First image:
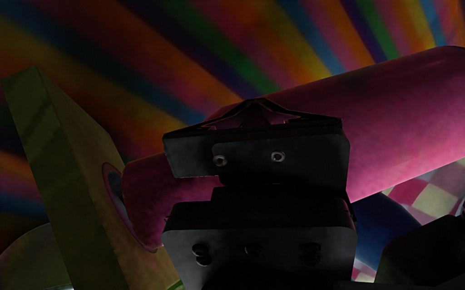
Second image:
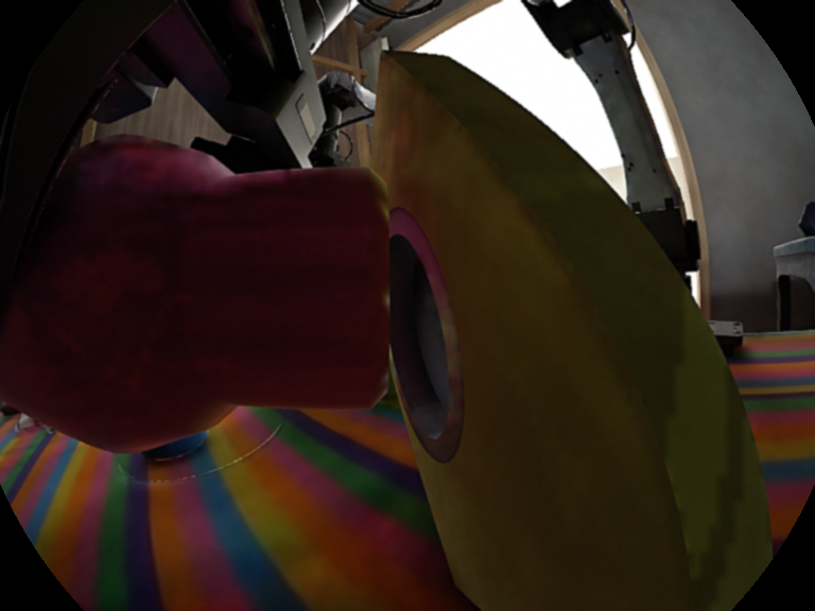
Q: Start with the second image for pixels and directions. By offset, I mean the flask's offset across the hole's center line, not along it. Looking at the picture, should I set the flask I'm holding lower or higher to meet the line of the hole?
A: lower
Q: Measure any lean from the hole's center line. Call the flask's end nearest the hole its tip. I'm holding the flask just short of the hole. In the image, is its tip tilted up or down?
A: Down
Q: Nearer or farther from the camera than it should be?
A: nearer
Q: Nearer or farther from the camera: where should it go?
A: farther
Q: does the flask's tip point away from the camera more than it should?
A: no
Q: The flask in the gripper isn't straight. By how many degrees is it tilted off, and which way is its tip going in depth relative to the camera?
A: 8°, tip toward the camera
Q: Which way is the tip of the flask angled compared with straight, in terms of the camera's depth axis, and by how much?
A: Toward the camera, 8°
